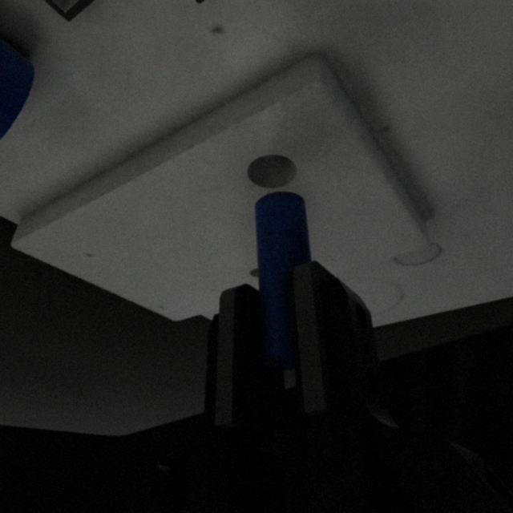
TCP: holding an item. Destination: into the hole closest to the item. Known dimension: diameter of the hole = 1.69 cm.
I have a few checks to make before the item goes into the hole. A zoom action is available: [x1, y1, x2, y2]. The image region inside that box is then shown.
[120, 30, 440, 350]
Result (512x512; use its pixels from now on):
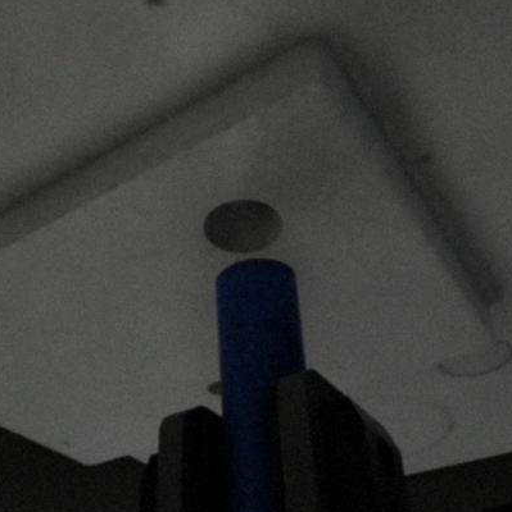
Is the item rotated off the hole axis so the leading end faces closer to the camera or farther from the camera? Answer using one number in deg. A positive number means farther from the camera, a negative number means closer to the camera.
-0.6
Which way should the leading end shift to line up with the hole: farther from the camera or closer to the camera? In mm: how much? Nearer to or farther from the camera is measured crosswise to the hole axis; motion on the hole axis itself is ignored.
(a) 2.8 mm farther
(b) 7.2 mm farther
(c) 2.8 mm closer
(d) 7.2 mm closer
a
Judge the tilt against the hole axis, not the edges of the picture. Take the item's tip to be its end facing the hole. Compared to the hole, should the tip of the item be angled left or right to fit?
Right.
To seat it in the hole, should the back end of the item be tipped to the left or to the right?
left
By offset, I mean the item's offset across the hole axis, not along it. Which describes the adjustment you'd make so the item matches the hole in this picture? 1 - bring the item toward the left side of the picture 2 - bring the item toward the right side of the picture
1
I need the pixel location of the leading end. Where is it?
(255, 279)
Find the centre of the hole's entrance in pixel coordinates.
(243, 228)
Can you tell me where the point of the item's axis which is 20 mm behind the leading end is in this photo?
(262, 366)
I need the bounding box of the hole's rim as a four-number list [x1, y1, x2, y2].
[204, 200, 282, 253]
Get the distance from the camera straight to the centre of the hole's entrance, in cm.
16.0 cm
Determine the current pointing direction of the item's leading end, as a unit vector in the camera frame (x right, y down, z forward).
[-0.04, -0.87, 0.49]
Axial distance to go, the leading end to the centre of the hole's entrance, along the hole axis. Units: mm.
15.7 mm
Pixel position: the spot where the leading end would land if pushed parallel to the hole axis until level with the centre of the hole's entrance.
(253, 219)
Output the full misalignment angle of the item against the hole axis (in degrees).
1.9
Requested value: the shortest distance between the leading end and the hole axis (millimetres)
3.5
